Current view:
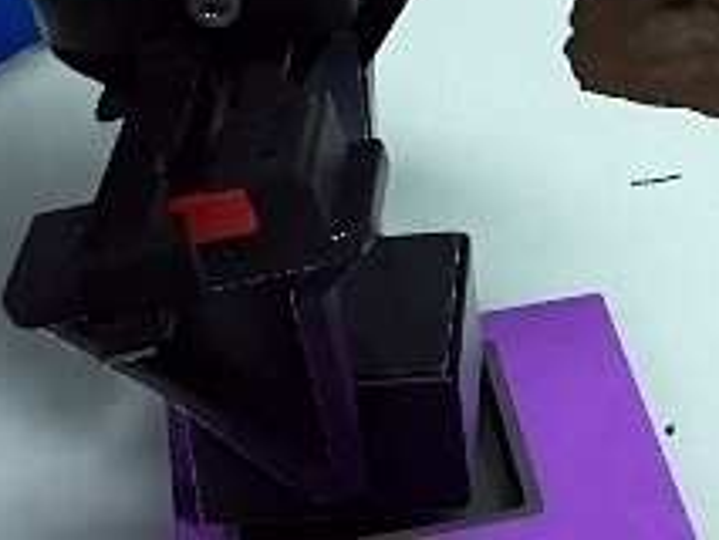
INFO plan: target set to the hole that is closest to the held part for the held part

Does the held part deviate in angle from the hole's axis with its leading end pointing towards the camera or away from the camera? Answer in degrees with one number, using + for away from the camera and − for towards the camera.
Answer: 0
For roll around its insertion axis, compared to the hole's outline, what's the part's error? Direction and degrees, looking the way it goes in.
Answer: Clockwise 12°
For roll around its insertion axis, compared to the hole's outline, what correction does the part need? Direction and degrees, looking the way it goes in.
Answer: Counterclockwise 12°
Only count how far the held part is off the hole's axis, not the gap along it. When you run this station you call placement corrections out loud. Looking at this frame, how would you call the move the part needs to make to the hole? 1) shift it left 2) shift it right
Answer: 2
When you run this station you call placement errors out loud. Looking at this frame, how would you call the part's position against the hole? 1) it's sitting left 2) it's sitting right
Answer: 1
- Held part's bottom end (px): (348, 437)
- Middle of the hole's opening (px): (370, 447)
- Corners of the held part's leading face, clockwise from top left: (237, 369), (482, 353), (471, 513), (200, 530)
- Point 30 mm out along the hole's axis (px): (359, 317)
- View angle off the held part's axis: 53°
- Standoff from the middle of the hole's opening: 0.23 cm
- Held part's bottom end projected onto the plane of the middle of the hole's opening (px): (349, 447)
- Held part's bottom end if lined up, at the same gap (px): (369, 437)
